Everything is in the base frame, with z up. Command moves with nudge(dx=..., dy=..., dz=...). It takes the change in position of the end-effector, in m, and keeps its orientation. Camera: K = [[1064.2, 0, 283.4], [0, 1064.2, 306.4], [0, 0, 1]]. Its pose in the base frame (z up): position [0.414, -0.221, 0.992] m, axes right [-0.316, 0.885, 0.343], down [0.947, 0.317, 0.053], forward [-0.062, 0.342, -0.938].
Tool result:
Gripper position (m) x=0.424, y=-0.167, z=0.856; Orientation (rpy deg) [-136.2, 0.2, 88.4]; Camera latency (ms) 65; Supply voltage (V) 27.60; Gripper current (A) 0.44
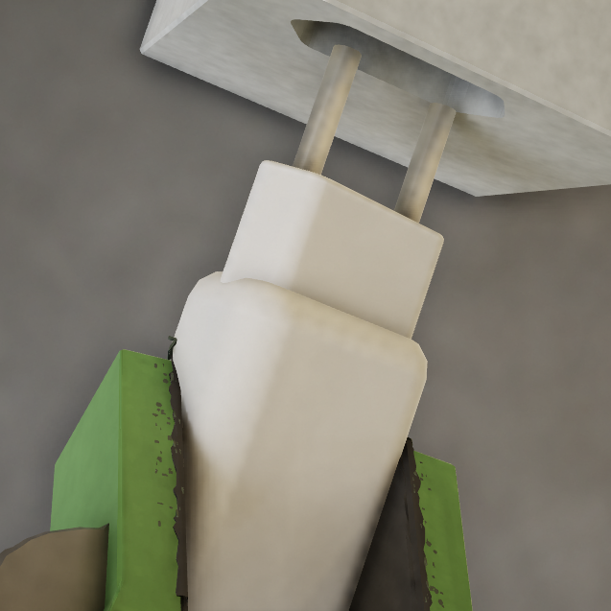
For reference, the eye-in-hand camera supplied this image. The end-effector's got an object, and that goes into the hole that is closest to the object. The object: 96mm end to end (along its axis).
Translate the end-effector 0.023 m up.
nudge(dx=0.000, dy=0.000, dz=0.023)

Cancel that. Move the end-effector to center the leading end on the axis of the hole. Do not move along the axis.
nudge(dx=0.000, dy=-0.001, dz=0.003)
